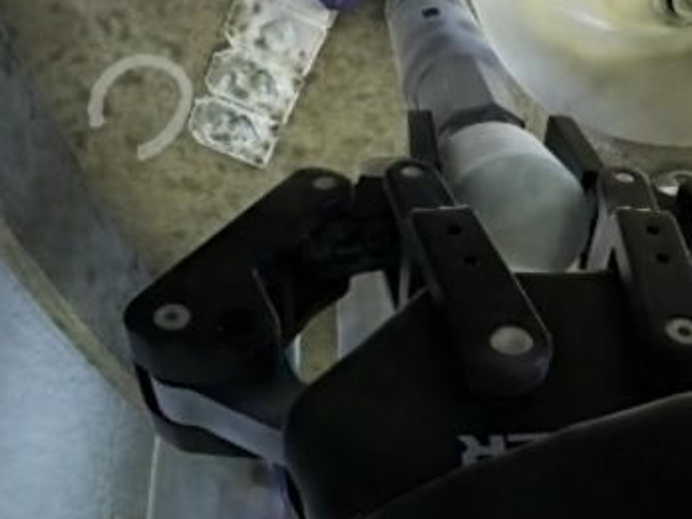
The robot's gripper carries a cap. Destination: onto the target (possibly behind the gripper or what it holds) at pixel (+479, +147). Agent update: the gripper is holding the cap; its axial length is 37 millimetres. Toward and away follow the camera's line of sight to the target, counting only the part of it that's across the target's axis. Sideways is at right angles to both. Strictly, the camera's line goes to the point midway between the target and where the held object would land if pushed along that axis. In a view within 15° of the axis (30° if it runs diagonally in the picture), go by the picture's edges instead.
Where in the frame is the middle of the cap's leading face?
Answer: (490, 181)
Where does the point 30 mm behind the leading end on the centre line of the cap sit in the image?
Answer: (510, 218)
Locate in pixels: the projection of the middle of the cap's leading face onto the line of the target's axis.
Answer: (490, 174)
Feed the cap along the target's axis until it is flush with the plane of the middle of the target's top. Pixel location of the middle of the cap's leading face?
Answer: (479, 153)
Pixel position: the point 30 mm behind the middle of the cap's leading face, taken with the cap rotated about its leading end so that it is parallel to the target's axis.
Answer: (518, 256)
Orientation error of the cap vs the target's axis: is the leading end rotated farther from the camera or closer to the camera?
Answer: Farther
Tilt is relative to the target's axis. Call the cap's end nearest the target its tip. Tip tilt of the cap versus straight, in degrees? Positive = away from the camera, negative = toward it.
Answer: +21°
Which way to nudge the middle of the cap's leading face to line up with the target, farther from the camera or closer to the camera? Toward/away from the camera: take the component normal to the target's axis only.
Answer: Closer
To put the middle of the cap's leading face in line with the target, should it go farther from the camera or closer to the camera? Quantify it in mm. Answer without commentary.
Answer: Closer, 2.2 mm
